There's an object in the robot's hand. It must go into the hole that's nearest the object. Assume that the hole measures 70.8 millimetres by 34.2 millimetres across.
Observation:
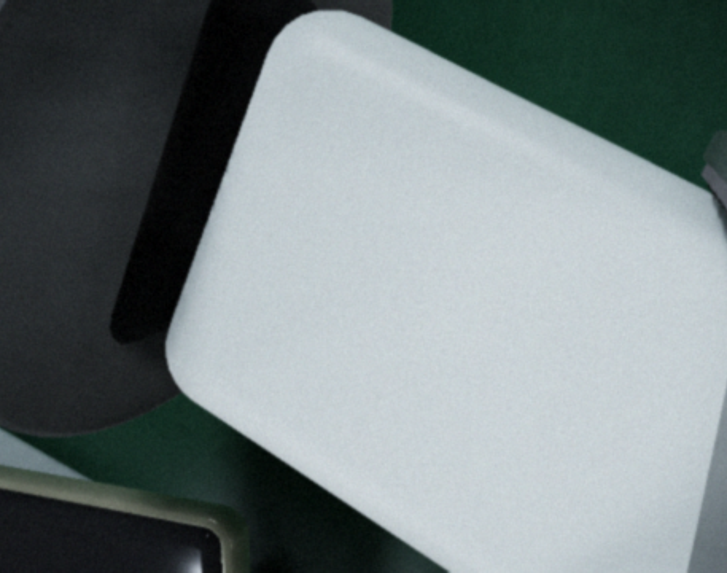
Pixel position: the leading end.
[255, 189]
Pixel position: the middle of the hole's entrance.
[221, 167]
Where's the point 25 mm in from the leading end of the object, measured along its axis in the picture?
[375, 259]
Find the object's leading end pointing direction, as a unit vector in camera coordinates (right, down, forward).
[-0.85, -0.48, 0.22]
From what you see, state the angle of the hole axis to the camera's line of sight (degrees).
58
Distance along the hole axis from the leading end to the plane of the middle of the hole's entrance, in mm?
13 mm
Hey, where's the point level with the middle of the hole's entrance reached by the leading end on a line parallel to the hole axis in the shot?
[197, 157]
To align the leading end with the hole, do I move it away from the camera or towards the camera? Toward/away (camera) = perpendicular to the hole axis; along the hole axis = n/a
Away
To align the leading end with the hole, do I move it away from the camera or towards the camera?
Away
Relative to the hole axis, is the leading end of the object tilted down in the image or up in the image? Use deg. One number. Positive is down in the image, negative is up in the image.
-1
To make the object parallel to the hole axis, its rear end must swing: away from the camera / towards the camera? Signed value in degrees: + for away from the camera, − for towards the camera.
0
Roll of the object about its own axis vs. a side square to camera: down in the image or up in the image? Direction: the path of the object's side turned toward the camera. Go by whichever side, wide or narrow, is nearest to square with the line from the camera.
Down
